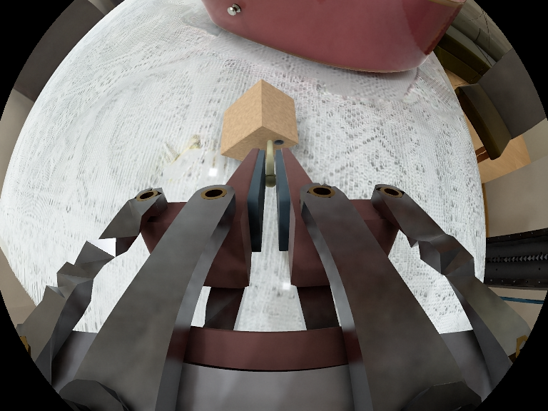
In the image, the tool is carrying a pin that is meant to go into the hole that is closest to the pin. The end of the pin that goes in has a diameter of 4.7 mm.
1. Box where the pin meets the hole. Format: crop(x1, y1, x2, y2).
crop(220, 90, 320, 190)
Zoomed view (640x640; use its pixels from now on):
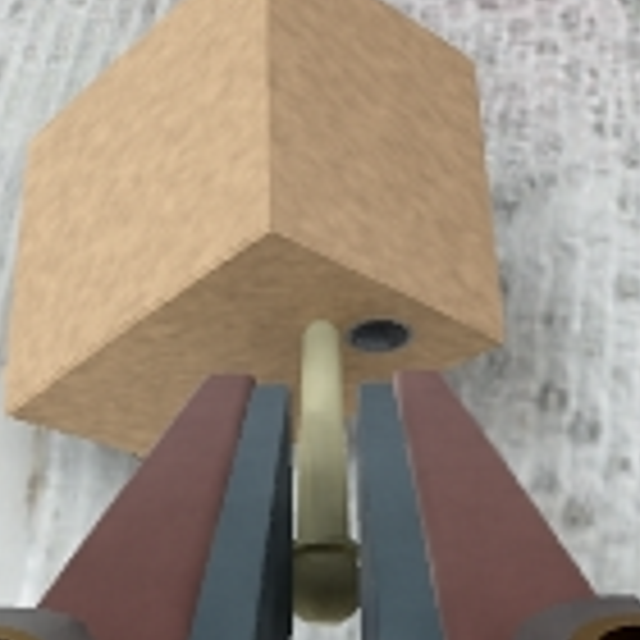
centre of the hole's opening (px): [379, 336]
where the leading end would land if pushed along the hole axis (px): [321, 325]
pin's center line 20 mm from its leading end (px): [323, 516]
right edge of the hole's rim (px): [409, 335]
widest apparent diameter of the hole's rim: 60 px
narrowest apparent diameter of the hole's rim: 29 px

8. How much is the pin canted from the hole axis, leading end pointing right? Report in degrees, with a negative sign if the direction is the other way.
+1.1

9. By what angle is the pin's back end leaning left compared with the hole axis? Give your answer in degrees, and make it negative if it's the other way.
+1.1
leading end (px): [321, 327]
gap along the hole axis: 0.2 mm

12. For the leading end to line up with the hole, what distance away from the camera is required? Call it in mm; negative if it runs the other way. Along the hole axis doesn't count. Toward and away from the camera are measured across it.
+2.7

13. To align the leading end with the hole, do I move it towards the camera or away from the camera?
away
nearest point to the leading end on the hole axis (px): [379, 338]
